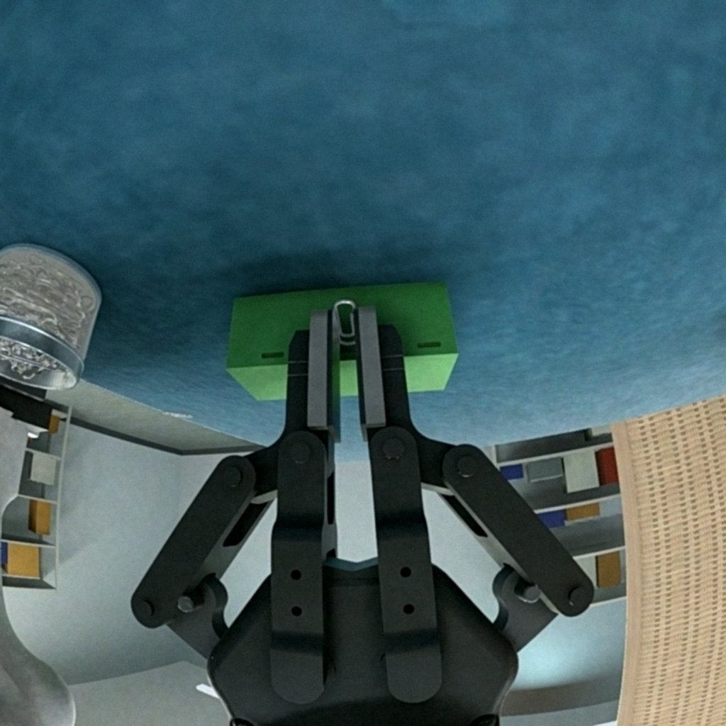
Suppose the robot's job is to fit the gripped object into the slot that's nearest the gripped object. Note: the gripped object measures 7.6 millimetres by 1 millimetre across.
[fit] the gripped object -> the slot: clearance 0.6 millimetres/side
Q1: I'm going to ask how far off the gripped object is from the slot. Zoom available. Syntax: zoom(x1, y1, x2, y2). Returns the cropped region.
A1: zoom(290, 290, 390, 390)
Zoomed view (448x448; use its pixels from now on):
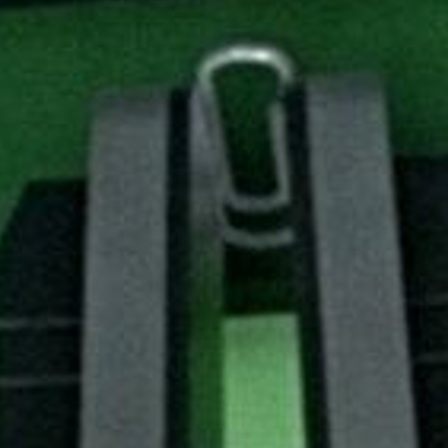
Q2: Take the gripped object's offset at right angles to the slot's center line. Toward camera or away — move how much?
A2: 2.2 mm toward the camera.
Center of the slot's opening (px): [267, 268]
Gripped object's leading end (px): [265, 242]
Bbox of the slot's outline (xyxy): [213, 252, 322, 283]
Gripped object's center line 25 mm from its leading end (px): [238, 79]
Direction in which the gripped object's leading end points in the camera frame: [0.04, 0.40, 0.92]
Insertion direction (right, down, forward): [0.06, 0.39, 0.92]
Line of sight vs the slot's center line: 26°
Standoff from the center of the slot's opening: 0.2 mm
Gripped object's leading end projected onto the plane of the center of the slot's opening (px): [265, 243]
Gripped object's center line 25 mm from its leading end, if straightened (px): [229, 79]
